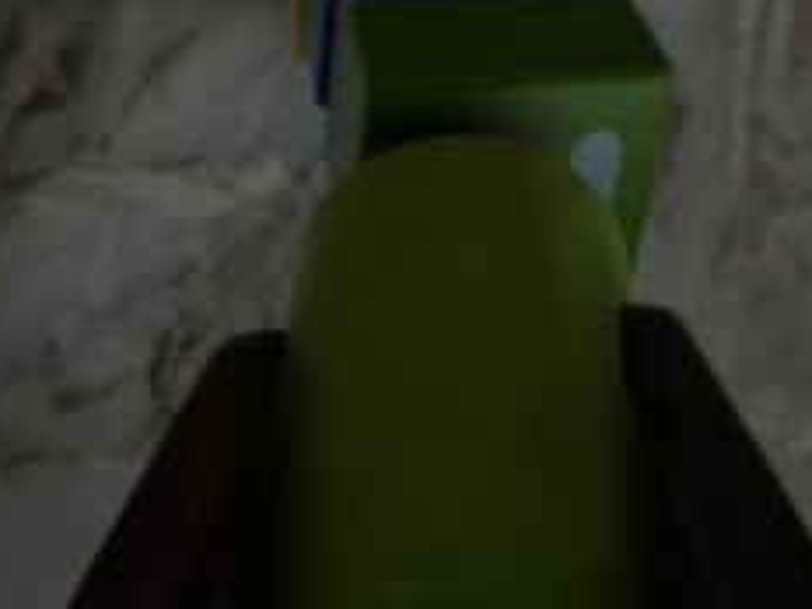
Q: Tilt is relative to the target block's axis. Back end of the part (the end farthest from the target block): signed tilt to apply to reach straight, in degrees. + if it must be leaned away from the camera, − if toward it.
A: 3.4°

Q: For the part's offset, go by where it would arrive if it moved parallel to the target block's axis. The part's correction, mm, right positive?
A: 6 mm

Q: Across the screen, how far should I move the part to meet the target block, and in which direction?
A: 6 mm to the right

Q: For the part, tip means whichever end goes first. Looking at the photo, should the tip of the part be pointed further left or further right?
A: It should be pointed further left.

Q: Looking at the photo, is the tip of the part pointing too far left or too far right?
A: It's pointing too far right.
